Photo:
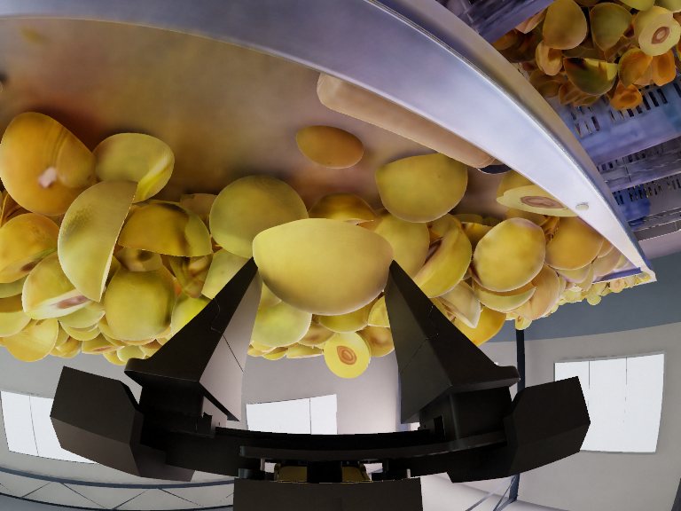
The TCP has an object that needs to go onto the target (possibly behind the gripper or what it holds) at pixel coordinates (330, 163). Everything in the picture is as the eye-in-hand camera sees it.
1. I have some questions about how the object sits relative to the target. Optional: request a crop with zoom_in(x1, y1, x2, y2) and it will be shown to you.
zoom_in(220, 100, 440, 320)
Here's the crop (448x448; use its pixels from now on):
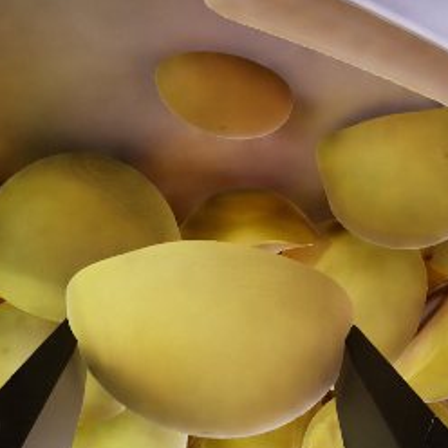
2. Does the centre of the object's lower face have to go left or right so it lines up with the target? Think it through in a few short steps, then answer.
Leading end at (213, 311), target at (225, 128)
Gap along the axis ≈ 48.8 mm
Pushed straight on, it lands at (211, 128)
Its miss has a component of 14.3 px left
Scale that way ≈ 3.86 px/mm
Offset = 14.3 / 3.86 = 3.7 mm
Answer: right
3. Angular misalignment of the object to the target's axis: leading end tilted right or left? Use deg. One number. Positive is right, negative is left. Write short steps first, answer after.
Leading end at (213, 311)
20 mm back along its center line: (214, 393)
If it were straight, that would be at (215, 397)
The difference has a component of 1.1 px left
At about 4.44 px/mm, that's 1.1 / 4.44 = 0.2 mm
Its rear end leans asin(0.2 / 20) = 1° that way, so its leading end points right
Answer: 1
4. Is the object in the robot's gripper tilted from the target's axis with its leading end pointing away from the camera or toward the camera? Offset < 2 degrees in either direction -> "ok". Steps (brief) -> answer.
If it were straight, the object would be seen about 77° from end-on
It's seen about 65° from end-on
Its rear end leans 77 - 65 = 12° toward the camera, so its leading end points away from the camera
Answer: away
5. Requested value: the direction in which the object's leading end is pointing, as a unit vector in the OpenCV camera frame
[-0.02, -0.91, 0.41]
